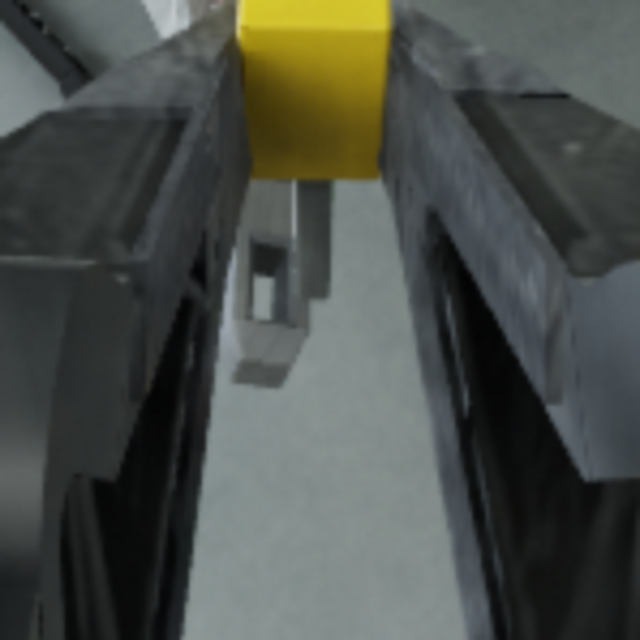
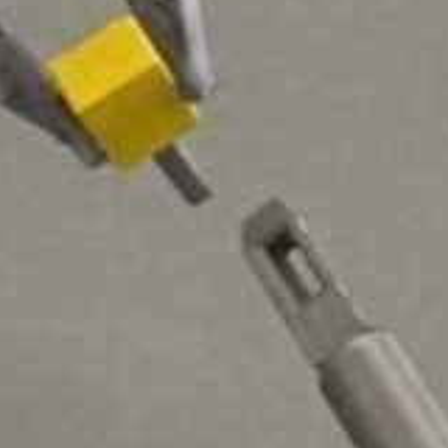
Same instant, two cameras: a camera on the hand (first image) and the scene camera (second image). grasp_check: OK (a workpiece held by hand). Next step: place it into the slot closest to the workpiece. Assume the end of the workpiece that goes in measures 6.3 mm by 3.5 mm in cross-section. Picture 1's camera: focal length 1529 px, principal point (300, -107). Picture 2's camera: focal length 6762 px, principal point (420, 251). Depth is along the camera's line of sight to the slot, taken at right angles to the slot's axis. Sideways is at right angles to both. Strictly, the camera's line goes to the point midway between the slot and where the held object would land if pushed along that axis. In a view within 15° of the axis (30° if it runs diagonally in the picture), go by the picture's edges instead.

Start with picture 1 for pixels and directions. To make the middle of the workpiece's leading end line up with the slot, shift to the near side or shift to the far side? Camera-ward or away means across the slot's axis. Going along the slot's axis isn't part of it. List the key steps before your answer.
Picture 1: leading end at (312, 284), slot at (272, 278)
Picture 2: leading end at (196, 190), slot at (289, 266)
Let g be the gap along the axis, d the offset away from picture 1's camera, and s the offset to the right in picture 1
s ≈ 4.0 mm
In picture 1 it looks 1.3 mm out along the axis: 0.53 g + 0.85 d - 0.02 s = 1.3
In picture 2 it looks 14.2 mm out along the axis: 0.46 g - 0.43 d + 0.78 s = 14.2
Solving: g = 16.2 mm, d = -8.5 mm
Answer: Far side

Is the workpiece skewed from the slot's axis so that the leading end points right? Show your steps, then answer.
Leading end at (312, 284)
30 mm back along its center line: (313, 117)
If it were straight, that would be at (404, 121)
The difference has a component of 81.4 px left
At about 11.41 px/mm, that's 81.4 / 11.41 = 7.1 mm
Its rear end leans asin(7.1 / 30) = 14° that way, so its leading end points right
Answer: Yes

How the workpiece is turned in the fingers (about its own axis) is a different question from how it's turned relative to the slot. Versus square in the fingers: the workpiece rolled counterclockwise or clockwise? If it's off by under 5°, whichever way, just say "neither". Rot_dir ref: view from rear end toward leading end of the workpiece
neither

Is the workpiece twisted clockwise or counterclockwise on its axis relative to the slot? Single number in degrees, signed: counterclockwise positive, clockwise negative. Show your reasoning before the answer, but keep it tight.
Across its leading end, its midline runs from (295, 284) to (329, 284)
Matched to the slot, that would run from (295, 284) to (329, 284)
So it's rolled about 0°
Answer: 0

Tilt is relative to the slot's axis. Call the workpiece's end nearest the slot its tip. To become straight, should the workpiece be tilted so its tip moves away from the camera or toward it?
It should be tilted so its tip moves toward the camera.
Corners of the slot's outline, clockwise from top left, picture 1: (254, 236), (293, 242), (291, 321), (251, 315)
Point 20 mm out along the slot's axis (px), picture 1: (321, 186)
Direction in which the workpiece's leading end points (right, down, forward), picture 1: [0.00, 0.68, 0.73]
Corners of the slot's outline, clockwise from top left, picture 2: (256, 246), (283, 225), (322, 287), (295, 308)
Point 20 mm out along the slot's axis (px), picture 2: (220, 244)
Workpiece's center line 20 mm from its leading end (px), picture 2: (158, 139)
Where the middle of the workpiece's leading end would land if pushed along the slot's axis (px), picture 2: (252, 209)
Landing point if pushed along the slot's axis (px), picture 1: (272, 355)
